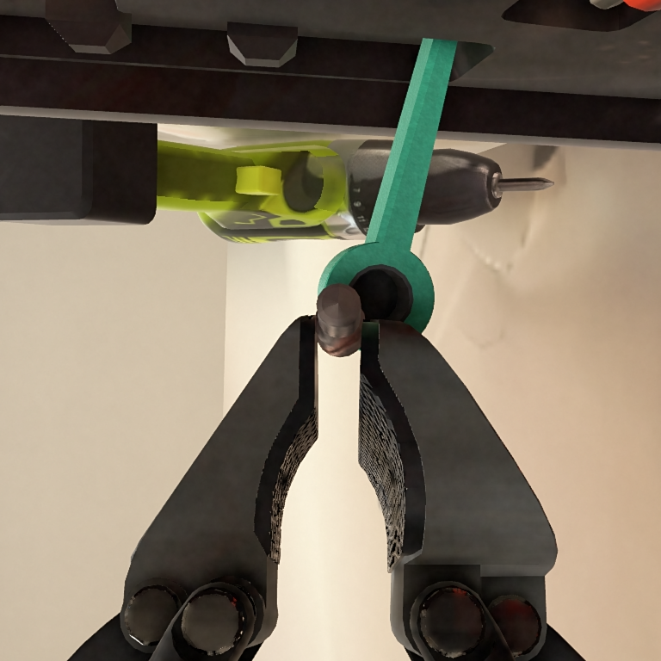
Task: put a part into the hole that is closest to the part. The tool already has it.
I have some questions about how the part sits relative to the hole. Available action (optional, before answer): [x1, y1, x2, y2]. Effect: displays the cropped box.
[180, 220, 440, 480]
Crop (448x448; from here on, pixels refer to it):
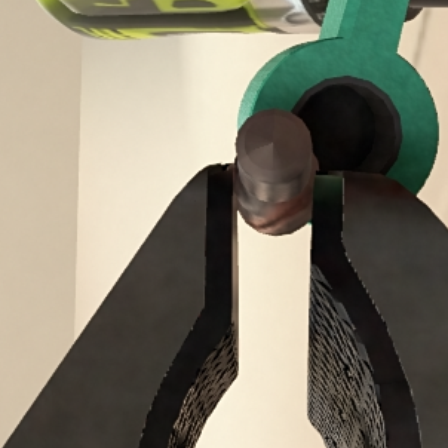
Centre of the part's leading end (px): [277, 197]
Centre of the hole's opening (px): [344, 134]
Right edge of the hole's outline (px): [396, 134]
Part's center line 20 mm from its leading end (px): [273, 143]
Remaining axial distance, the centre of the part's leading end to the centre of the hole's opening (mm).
Unclear when looking along the axis: about 0 to 10 mm. A look from the side would help.
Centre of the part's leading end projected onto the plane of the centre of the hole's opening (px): [275, 196]
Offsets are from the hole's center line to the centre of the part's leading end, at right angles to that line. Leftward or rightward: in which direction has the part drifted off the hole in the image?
Leftward
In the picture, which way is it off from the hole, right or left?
left
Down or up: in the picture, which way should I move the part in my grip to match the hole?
up
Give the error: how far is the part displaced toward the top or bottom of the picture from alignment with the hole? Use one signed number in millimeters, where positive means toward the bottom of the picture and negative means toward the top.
+6.6 mm
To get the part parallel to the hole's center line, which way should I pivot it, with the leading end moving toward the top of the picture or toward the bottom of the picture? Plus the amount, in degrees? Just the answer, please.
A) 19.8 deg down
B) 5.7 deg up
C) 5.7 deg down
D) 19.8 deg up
D
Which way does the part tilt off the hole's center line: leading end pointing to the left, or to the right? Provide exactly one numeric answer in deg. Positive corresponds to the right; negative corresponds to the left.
6.6
